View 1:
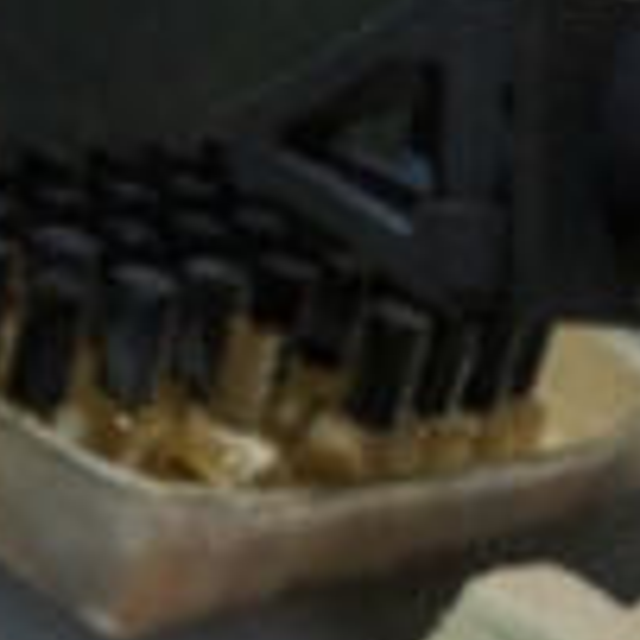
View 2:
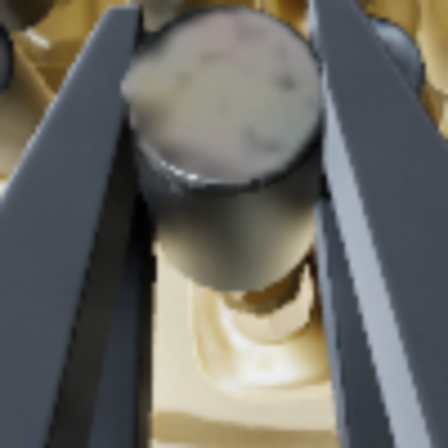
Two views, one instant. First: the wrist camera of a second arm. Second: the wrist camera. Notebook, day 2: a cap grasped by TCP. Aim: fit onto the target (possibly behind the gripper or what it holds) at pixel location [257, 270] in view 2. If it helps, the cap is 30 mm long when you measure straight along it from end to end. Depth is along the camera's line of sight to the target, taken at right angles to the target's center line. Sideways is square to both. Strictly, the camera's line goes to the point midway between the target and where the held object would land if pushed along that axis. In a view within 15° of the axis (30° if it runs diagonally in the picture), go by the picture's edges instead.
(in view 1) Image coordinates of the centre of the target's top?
[257, 327]

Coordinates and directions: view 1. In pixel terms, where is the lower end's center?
[285, 210]

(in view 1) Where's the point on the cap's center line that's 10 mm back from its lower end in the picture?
[292, 168]

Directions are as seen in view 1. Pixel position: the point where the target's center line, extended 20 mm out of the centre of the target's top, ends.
[276, 248]

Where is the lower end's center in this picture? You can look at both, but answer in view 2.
[234, 218]

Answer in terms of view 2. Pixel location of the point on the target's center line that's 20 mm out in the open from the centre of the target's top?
[242, 238]

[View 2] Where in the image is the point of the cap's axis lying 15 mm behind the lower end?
[230, 162]

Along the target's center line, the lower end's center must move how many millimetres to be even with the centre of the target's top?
29.4 mm

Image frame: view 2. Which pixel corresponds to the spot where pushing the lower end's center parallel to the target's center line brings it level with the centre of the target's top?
[257, 270]

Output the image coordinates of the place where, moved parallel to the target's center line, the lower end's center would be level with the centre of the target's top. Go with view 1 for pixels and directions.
[257, 327]

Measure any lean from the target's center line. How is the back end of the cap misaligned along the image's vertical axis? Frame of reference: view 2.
Tilted up

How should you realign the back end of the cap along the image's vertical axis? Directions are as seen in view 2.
Tilt it down

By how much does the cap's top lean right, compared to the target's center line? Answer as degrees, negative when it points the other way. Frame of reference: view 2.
+4

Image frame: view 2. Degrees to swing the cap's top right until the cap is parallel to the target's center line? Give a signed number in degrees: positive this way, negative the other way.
-4

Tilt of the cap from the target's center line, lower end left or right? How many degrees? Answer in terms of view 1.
Right, 2°
